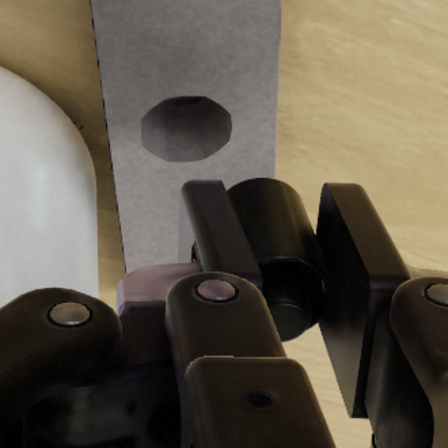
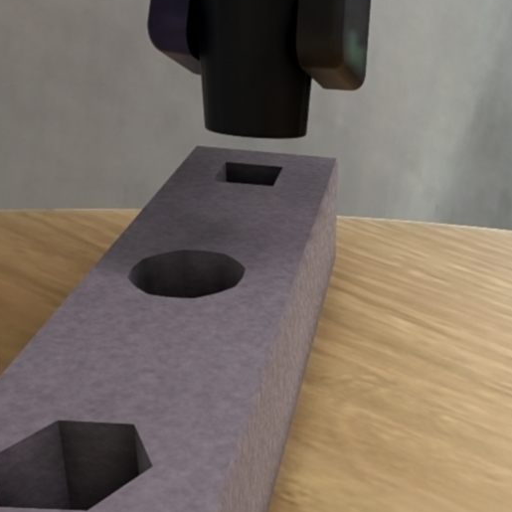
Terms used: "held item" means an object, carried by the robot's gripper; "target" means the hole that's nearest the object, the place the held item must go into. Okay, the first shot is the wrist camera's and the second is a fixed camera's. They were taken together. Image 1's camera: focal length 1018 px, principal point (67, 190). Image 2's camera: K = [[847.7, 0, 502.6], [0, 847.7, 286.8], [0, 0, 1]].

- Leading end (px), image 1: (258, 212)
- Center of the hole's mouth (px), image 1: (185, 130)
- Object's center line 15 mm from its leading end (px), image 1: (269, 267)
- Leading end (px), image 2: (256, 132)
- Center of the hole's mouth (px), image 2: (187, 272)
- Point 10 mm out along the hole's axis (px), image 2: (184, 217)
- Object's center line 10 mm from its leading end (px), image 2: (257, 68)
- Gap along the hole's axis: 24.7 mm
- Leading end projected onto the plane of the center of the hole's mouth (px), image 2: (258, 271)
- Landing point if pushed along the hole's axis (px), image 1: (243, 116)
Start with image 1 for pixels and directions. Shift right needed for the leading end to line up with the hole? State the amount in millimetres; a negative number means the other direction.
-11.3
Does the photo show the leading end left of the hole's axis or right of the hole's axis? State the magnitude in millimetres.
11.3 mm right
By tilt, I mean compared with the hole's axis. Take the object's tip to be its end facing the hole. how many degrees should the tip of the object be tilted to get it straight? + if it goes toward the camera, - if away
+11°
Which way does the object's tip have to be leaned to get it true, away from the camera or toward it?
Toward
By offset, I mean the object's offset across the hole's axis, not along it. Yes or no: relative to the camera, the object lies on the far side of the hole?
No
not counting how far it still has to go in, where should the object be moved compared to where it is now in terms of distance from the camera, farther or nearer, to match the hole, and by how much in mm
farther, 1.6 mm
